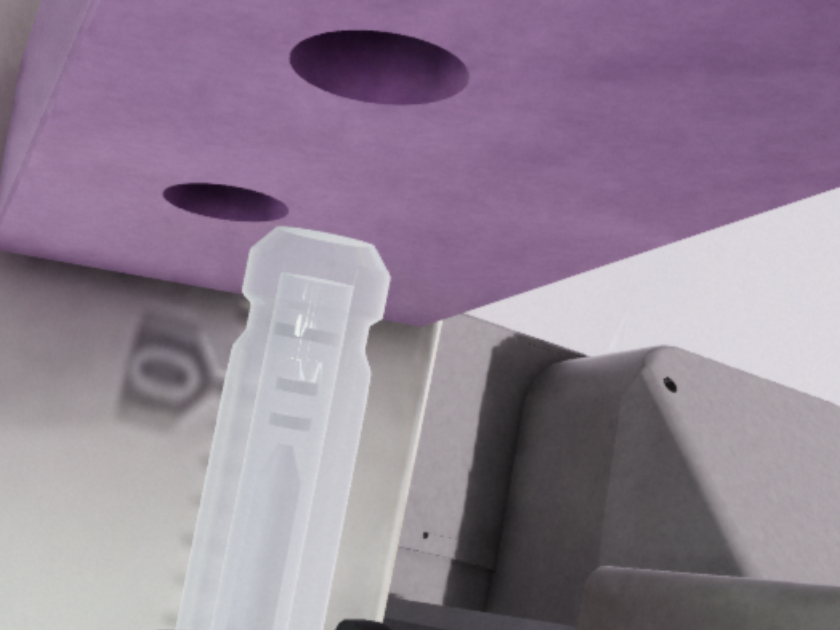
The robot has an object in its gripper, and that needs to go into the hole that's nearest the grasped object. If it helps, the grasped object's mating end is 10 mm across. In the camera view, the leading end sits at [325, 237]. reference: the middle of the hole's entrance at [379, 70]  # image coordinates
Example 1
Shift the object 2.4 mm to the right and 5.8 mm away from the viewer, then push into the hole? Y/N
No. That move goes the wrong way. Tilt the object's rear end 5° to the right and 10° toward the viewer, pivoting on its leading end. Move the object 2.4 mm to the right and 5.8 mm toward the viewer. Then guide it straight in.
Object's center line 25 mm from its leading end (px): [256, 590]
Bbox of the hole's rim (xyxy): [289, 30, 469, 105]
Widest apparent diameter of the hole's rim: 181 px
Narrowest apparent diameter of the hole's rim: 72 px
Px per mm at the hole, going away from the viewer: 5.9
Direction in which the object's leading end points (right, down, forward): [0.19, -0.98, 0.05]
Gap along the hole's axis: 10.5 mm
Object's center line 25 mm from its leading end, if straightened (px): [283, 603]
